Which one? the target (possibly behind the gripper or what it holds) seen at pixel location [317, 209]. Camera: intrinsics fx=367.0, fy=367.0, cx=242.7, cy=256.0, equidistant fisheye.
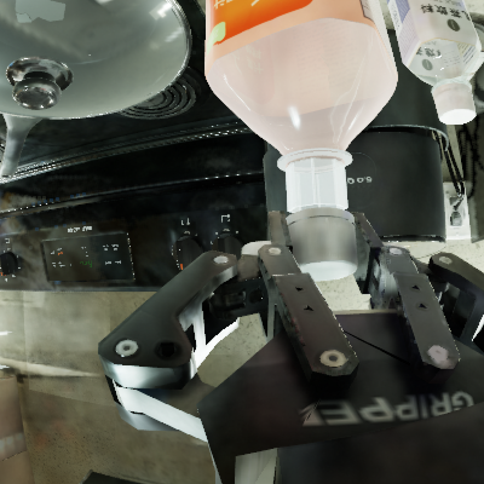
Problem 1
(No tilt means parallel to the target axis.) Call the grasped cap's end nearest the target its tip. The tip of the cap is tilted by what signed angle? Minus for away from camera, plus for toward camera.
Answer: -16°

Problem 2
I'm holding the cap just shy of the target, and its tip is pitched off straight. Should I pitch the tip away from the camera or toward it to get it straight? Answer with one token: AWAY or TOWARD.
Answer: TOWARD

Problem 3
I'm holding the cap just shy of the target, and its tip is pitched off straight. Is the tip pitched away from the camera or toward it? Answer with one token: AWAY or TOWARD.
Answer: AWAY

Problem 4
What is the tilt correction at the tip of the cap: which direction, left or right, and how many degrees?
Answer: Right, 2°

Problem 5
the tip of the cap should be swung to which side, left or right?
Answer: right

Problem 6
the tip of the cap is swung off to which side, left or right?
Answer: left
